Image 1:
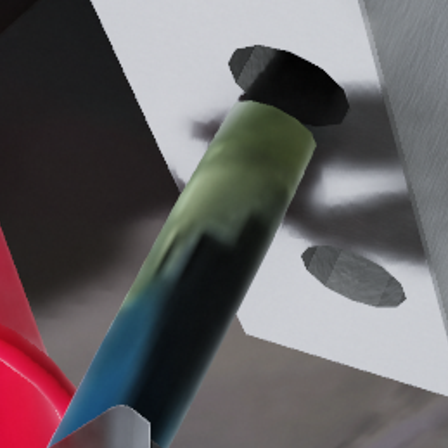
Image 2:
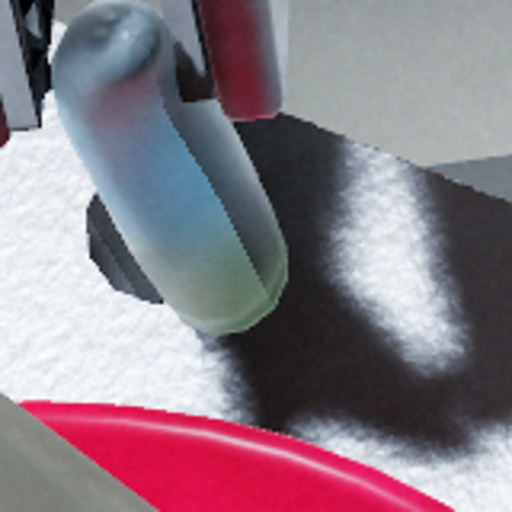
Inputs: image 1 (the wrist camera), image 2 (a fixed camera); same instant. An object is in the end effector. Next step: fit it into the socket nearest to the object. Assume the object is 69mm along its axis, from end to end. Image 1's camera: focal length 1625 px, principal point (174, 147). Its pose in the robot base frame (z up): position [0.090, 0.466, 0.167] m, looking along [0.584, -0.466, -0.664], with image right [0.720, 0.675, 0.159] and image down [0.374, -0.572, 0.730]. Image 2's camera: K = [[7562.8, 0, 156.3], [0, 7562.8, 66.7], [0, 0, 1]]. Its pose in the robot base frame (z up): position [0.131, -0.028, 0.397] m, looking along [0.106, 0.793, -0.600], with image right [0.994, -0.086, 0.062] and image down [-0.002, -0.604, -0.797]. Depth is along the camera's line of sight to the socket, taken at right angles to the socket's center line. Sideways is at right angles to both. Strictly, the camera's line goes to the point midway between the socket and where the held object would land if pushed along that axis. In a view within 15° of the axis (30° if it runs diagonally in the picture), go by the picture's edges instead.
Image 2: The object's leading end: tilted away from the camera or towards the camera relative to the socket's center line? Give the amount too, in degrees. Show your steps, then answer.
Leading end at (225, 272)
50 mm back along its center line: (125, 87)
If it were straight, that would be at (101, 55)
The difference has a component of 39.6 px towards the camera
At about 14.13 px/mm, that's 39.6 / 14.13 = 2.8 mm
Its tail end leans asin(2.8 / 50) = 3° that way, so its leading end points away from the camera
Final answer: Away, 3°

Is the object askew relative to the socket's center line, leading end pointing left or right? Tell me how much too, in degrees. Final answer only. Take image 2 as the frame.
0°

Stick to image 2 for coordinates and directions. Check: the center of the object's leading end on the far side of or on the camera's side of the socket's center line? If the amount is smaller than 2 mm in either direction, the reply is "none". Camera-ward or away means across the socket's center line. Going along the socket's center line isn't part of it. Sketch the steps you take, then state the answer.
Image 2: leading end at (225, 272), socket at (171, 219)
Image 1: leading end at (273, 127), socket at (288, 86)
Let g be the gap along the axis, d the offset away from image 2's camera, and s the offset to the right in image 2
s ≈ 1.5 mm
In image 2 it looks -5.3 mm out along the axis: 0.34 g + 0.94 d = -5.3
In image 1 it looks 4.4 mm out along the axis: 0.87 g - 0.49 d + 0.08 s = 4.4
Solving: g = 1.4 mm, d = -6.2 mm
Final answer: Camera's side

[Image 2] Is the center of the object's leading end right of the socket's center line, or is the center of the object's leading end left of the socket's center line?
Right

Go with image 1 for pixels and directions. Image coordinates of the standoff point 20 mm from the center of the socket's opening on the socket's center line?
(203, 251)

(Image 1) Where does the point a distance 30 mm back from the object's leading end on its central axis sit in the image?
(141, 381)

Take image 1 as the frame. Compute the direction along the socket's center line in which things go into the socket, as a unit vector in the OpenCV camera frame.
[0.43, -0.79, 0.44]

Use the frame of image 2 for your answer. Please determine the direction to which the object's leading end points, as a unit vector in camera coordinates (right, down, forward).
[0.14, 0.27, 0.95]

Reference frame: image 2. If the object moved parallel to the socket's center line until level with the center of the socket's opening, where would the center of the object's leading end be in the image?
(228, 278)

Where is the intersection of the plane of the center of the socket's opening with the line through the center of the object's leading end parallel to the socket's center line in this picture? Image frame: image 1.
(278, 116)
